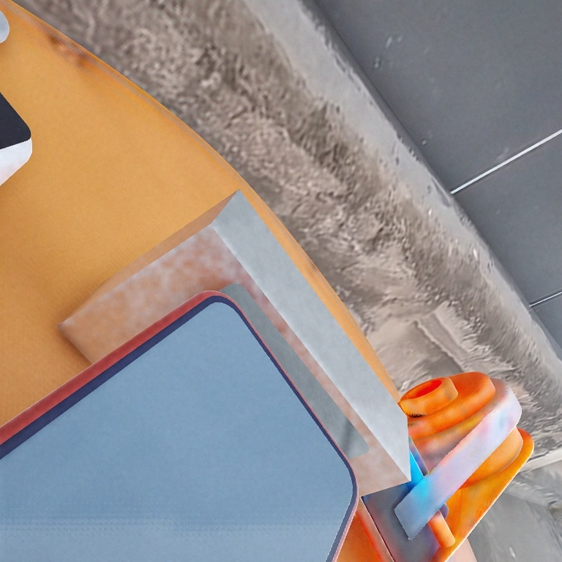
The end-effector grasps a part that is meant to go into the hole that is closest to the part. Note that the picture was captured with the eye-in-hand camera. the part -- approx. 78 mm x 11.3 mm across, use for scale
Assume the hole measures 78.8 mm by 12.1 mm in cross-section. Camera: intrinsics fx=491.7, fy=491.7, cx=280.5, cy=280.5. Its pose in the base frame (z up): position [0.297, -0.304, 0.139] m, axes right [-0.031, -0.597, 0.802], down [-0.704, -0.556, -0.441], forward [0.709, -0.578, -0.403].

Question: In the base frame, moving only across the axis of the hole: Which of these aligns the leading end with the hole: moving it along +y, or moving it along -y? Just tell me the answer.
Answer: -y
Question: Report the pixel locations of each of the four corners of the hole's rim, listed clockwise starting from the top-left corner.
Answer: (208, 296), (238, 279), (373, 451), (344, 461)
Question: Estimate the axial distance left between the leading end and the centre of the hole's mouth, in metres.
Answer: 0.0110
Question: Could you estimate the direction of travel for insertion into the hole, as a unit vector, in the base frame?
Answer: [0.94, -0.34, 0.00]
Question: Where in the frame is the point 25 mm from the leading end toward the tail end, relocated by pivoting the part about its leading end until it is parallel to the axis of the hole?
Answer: (268, 450)
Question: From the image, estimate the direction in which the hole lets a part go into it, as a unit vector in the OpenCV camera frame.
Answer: [0.18, -0.47, 0.86]
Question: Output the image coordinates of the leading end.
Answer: (284, 387)
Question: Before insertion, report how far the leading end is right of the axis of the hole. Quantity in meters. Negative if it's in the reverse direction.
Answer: -0.0026
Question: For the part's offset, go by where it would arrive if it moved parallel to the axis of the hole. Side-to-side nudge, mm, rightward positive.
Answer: 2.6 mm
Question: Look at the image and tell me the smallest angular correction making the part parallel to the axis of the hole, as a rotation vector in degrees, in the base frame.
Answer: [3, 9, 12]
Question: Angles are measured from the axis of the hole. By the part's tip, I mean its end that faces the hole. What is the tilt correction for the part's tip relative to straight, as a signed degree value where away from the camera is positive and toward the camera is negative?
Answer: -2°
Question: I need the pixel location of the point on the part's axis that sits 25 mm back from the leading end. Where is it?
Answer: (245, 438)
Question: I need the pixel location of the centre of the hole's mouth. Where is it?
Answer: (295, 378)
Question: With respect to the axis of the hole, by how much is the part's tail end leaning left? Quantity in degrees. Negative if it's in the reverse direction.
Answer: 15
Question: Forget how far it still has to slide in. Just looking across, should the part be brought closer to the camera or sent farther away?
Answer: farther away
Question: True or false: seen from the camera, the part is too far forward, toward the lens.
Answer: True
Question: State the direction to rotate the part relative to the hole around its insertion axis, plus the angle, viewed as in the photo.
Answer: clockwise, 5°
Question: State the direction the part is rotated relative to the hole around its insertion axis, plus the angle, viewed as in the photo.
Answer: counterclockwise, 5°
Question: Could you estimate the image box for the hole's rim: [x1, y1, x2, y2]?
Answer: [208, 279, 373, 461]
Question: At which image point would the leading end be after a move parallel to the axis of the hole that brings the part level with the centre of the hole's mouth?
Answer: (290, 365)
